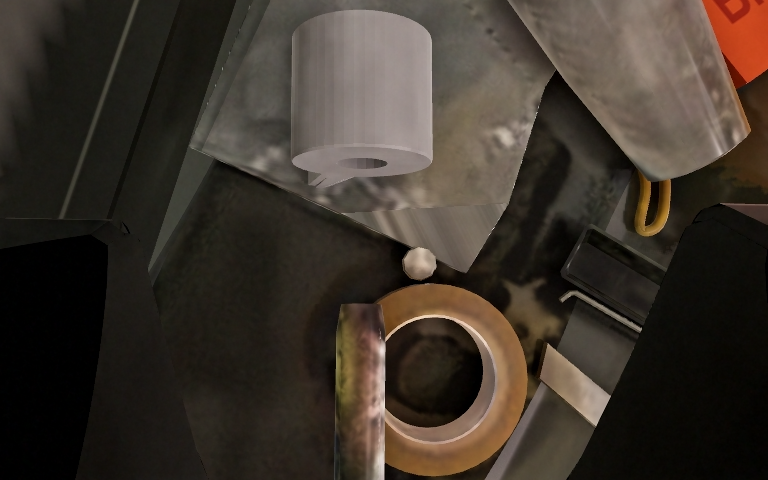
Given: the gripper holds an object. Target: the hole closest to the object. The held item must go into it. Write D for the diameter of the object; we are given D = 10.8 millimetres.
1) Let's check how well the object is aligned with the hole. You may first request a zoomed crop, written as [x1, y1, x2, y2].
[150, 90, 540, 480]
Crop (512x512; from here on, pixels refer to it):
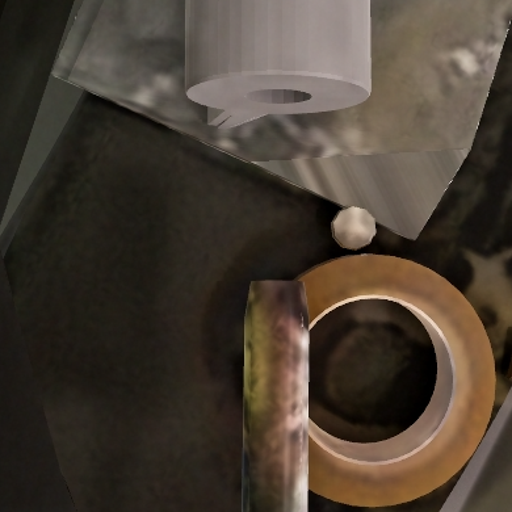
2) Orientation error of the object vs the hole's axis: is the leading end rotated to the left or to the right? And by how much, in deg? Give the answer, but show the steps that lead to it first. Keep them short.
Leading end at [277, 281]
30 mm back along its center line: [275, 467]
If it were straight, that would be at [277, 463]
The difference has a component of 2.0 px to the left
At about 6.1 px/mm, that's 2.0 / 6.1 = 0.3 mm
Its tail end leans asin(0.3 / 30) = 1° that way, so its leading end points to the right
=> right, 1°
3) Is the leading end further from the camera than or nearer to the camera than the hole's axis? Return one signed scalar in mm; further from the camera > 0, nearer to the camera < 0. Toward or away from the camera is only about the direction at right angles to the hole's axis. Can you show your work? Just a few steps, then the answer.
Leading end at [277, 281], hole at [278, 96]
Gap along the axis ≈ 32.3 mm
Pushed straight in, it lands at [277, 93]
Its miss has a component of 3.3 px nearer to the camera
Scale that way ≈ 1.24 px/mm
Offset = 3.3 / 1.24 = 2.7 mm
=> -2.7
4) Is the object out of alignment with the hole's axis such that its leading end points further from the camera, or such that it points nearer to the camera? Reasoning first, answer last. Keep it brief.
If it were straight, the object would be seen about 92° from end-on
It's seen about 87° from end-on
Its tail end leans 92 - 87 = 5° nearer to the camera, so its leading end points further from the camera
=> further
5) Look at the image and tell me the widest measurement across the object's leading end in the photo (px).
55 px
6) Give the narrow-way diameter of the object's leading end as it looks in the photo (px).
3 px
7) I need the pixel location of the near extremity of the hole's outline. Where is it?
[278, 89]
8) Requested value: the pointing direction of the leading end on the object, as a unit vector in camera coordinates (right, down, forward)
[0.01, -0.99, 0.17]
